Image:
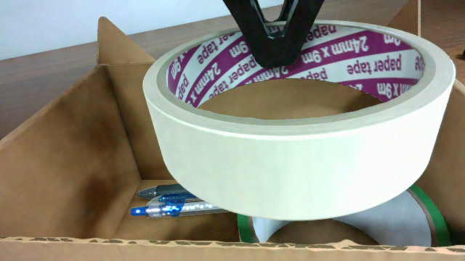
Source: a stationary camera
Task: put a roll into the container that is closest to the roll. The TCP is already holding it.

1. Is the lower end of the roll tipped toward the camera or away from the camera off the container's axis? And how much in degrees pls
0°

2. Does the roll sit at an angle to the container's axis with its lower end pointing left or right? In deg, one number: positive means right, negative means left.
1

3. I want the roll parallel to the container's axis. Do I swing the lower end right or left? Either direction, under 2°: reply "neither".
neither

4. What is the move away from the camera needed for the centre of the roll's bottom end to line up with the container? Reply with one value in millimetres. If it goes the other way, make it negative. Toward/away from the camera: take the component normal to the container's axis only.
17

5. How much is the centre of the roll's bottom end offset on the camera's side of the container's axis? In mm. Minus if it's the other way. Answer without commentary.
17
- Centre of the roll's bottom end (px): [286, 122]
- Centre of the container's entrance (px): [236, 113]
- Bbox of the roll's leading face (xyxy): [162, 73, 431, 221]
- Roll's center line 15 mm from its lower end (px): [285, 84]
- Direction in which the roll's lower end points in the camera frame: [0.11, 0.83, 0.54]
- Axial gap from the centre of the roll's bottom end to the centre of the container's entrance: 5 mm
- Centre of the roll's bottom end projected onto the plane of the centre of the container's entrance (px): [286, 133]
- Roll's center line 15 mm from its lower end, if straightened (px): [286, 84]
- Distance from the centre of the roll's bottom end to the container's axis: 25 mm
